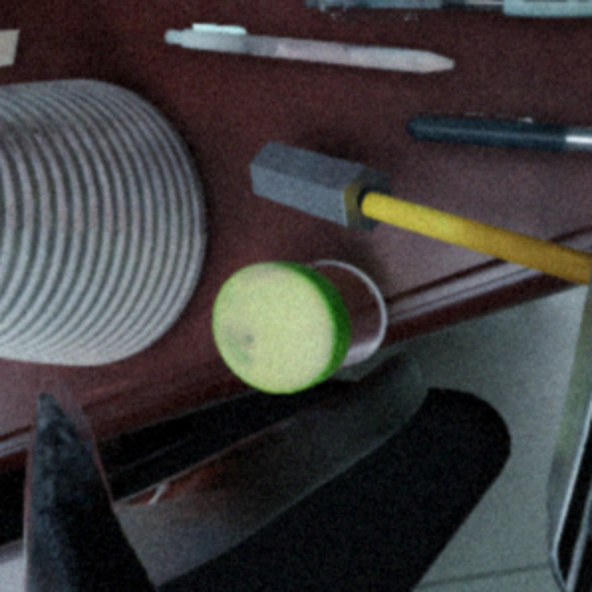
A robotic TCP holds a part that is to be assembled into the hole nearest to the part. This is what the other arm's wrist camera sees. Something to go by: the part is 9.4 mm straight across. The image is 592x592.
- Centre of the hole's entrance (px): (368, 199)
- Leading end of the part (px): (371, 204)
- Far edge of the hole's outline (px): (378, 202)
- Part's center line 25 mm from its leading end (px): (430, 222)
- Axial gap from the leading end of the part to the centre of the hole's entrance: 2.0 mm
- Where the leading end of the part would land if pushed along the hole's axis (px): (367, 203)
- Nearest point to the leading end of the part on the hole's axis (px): (372, 200)

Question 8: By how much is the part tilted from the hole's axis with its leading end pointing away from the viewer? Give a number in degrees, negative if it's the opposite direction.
-1

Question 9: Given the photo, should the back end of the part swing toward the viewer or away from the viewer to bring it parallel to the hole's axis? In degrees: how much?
1° toward
